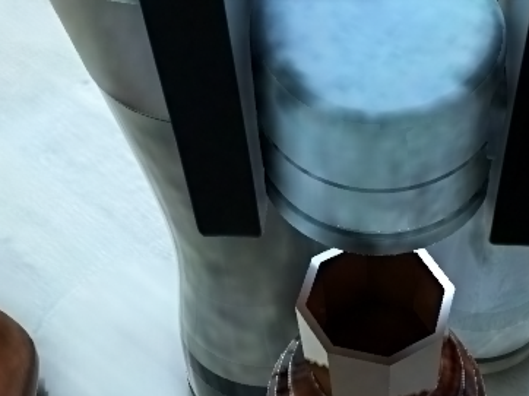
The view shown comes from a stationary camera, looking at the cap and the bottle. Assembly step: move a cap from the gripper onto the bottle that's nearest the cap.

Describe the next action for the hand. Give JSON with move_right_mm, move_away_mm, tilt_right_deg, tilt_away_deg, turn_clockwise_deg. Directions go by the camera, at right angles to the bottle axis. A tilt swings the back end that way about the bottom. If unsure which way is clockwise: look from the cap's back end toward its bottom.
{"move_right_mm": -0.4, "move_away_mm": -4.0, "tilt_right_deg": -1, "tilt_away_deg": 2, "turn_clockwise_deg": 0}
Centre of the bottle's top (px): (376, 297)
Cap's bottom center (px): (377, 161)
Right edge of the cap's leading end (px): (492, 165)
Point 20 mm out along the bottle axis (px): (375, 207)
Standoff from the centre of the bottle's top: 24.0 mm
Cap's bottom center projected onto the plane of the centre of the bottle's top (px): (378, 275)
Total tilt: 2°
